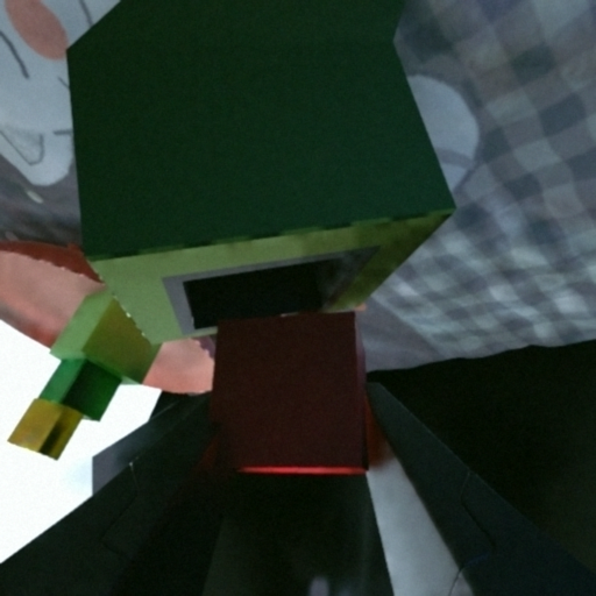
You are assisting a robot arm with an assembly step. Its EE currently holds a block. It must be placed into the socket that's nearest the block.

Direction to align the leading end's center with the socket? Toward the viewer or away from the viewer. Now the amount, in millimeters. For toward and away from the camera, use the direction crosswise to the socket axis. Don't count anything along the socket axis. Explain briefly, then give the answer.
Leading end at [298, 337], socket at [267, 297]
Gap along the axis ≈ 7.3 mm
Pushed straight in, it lands at [292, 309]
Its miss has a component of 18.0 px away from the viewer
Scale that way ≈ 1.2 px/mm
Offset = 18.0 / 1.2 = 15.0 mm
=> Toward, 15.0 mm
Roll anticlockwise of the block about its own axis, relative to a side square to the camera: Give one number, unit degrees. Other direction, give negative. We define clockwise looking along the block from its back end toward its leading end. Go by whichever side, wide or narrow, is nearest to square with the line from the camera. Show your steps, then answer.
Across its leading end, its midline runs from [240, 341] to [360, 334]
Square to the camera, that would run from [237, 337] to [360, 338]
So it's rolled about 13° anticlockwise
=> +13
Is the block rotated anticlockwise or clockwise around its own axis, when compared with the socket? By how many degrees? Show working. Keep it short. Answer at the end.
Across its leading end, its midline runs from [240, 341] to [360, 334]
Matched to the socket, that would run from [237, 333] to [358, 341]
So it's rolled about 22° anticlockwise
=> Anticlockwise, 22°
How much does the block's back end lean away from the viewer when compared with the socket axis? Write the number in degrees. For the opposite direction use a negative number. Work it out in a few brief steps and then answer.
If it were straight, the block would be seen about 79° from end-on
It's seen about 71° from end-on
Its back end leans 79 - 71 = 8° toward the viewer, so its leading end points away from the viewer
=> -8
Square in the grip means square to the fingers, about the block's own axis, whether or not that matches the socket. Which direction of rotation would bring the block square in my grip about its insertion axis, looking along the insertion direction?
Clockwise
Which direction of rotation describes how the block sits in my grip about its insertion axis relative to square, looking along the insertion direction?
Counterclockwise
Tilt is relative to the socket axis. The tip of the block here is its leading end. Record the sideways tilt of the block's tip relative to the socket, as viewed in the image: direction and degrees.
Right, 14°
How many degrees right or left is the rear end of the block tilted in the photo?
14° left.
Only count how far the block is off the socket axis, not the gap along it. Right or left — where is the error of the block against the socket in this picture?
Right
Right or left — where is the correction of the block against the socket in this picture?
Left
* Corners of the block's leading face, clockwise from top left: [217, 320], [354, 310], [365, 352], [258, 357]
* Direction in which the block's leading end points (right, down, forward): [0.01, -0.91, 0.41]
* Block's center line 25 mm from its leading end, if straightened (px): [324, 443]
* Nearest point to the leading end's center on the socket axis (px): [274, 329]
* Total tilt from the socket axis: 16°
